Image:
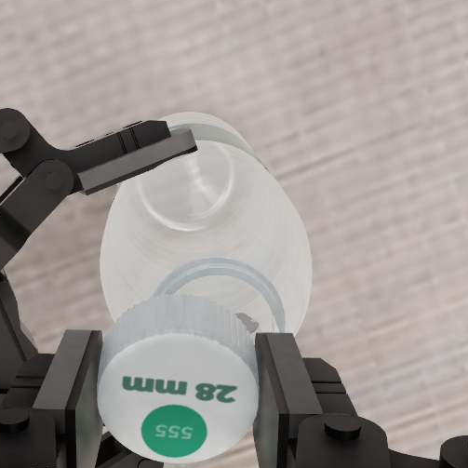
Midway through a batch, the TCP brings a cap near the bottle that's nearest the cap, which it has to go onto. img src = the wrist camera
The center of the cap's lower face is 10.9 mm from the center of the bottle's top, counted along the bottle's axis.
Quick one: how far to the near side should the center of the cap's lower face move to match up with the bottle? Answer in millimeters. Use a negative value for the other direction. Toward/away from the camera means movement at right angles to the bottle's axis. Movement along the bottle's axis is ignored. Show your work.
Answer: Leading end at (178, 361), bottle at (220, 350)
Gap along the axis ≈ 10.9 mm
Pushed straight on, it lands at (177, 341)
Its miss has a component of 13.5 px to the near side
Scale that way ≈ 4.46 px/mm
Offset = 13.5 / 4.46 = 3.0 mm
Answer: -3.0
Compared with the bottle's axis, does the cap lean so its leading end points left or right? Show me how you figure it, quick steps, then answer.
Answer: Leading end at (178, 361)
10 mm back along its center line: (178, 390)
If it were straight, that would be at (179, 381)
The difference has a component of 2.4 px left
At about 5.36 px/mm, that's 2.4 / 5.36 = 0.4 mm
Its back end leans asin(0.4 / 10) = 2° that way, so its leading end points right
Answer: right
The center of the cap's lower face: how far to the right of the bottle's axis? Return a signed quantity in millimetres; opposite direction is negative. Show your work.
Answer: Leading end at (178, 361), bottle at (220, 350)
Gap along the axis ≈ 10.9 mm
Pushed straight on, it lands at (177, 341)
Its miss has a component of 41.9 px left
Scale that way ≈ 4.74 px/mm
Offset = 41.9 / 4.74 = 8.8 mm
Answer: -8.8
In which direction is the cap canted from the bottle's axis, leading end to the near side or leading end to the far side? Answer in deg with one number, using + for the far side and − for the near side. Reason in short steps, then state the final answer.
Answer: If it were straight, the cap would be seen about 22° from end-on
It's seen about 34° from end-on
Its back end leans 34 - 22 = 12° to the far side, so its leading end points to the near side
Answer: -12
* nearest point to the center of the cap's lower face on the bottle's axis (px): (224, 370)
